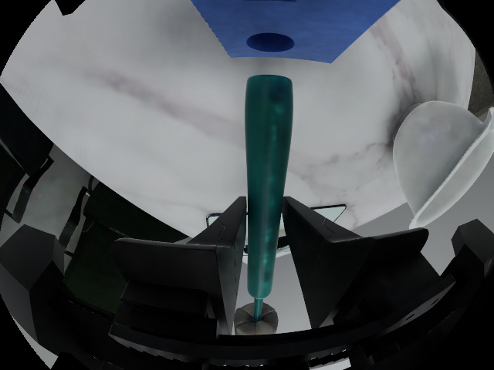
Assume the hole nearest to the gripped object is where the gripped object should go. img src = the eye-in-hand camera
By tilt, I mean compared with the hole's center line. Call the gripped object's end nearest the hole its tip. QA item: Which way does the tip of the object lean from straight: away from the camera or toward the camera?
The tip leans 4° toward the camera.

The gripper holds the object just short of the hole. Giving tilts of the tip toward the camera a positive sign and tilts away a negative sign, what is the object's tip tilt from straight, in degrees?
+4°

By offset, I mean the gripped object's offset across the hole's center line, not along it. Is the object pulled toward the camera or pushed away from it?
pulled

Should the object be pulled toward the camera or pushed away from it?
pushed

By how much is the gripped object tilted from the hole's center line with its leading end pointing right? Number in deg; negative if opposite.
-1
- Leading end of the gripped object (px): (269, 78)
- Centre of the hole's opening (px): (270, 43)
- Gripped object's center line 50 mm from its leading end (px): (267, 174)
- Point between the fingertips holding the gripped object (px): (261, 204)
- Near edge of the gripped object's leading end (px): (269, 73)
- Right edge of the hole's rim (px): (294, 44)
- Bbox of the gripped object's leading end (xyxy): [247, 73, 291, 81]
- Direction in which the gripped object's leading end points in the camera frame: [0.00, -0.93, -0.37]
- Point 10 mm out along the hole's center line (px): (270, 58)
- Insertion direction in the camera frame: [0.03, -0.95, -0.32]

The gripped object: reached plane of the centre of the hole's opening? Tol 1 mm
No
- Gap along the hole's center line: 25.5 mm
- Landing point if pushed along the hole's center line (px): (270, 34)
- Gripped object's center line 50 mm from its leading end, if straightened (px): (265, 176)
